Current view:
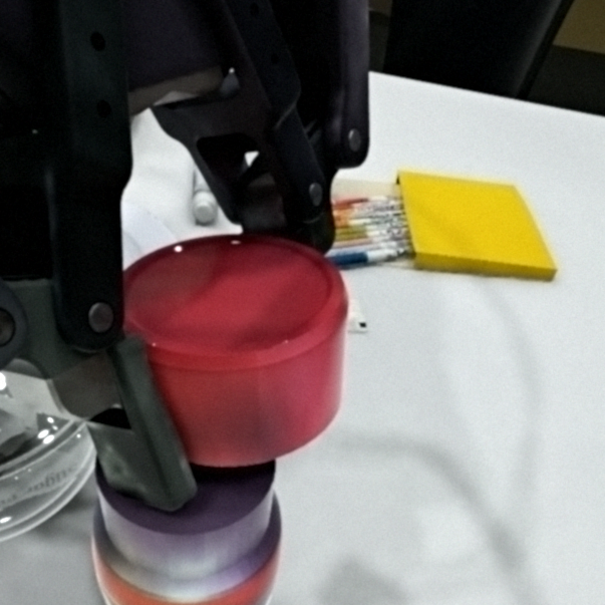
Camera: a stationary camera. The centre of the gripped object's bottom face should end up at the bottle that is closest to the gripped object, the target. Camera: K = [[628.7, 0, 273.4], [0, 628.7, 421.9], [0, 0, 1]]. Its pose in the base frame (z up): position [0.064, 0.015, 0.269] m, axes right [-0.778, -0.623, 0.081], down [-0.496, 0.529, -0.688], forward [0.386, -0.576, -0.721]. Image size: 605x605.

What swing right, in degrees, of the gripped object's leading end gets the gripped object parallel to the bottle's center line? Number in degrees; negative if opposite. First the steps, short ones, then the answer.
Leading end at x=235, y=388
20 mm back along its center line: x=228, y=314
If it were straight, that would be at x=238, y=319
The difference has a component of 9.7 px left
At about 4.72 px/mm, that's 9.7 / 4.72 = 2.1 mm
Its tail end leans asin(2.1 / 20) = 6° that way, so its leading end points right
=> -6
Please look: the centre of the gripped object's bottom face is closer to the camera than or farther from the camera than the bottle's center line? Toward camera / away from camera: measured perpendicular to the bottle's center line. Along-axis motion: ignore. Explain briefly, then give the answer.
Leading end at x=235, y=388, bottle at x=186, y=458
Gap along the axis ≈ 11.3 mm
Pushed straight on, it lands at x=233, y=421
Its miss has a component of 37.2 px farther from the camera
Scale that way ≈ 3.1 px/mm
Offset = 37.2 / 3.1 = 12.0 mm
=> Farther
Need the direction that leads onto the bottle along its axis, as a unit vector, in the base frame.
[0.00, 0.00, -1.00]
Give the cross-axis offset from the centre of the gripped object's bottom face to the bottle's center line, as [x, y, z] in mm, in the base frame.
[0.2, 16.3, 0.0]
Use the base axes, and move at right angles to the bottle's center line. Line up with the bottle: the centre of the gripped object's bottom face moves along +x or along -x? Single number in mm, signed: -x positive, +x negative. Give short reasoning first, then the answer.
Move right ≈ -11.1 mm, along [-0.74, -0.67, 0.00]
Move farther from the camera ≈ -12.0 mm, along [0.67, -0.74, 0.00]
x: -11.1 × -0.74 + -12.0 × 0.67 = 0.2 mm
=> -0.2
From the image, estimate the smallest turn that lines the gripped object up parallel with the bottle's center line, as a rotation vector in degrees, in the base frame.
[0, -8, 0]
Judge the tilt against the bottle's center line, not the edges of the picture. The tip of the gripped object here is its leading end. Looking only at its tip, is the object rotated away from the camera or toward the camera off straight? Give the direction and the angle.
Toward the camera, 6°
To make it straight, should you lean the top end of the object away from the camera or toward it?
toward
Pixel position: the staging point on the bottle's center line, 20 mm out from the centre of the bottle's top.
x=184, y=396
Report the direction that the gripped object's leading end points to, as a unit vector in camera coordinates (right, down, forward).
[0.03, 0.76, 0.65]
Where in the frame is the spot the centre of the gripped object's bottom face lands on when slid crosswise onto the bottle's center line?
x=185, y=425
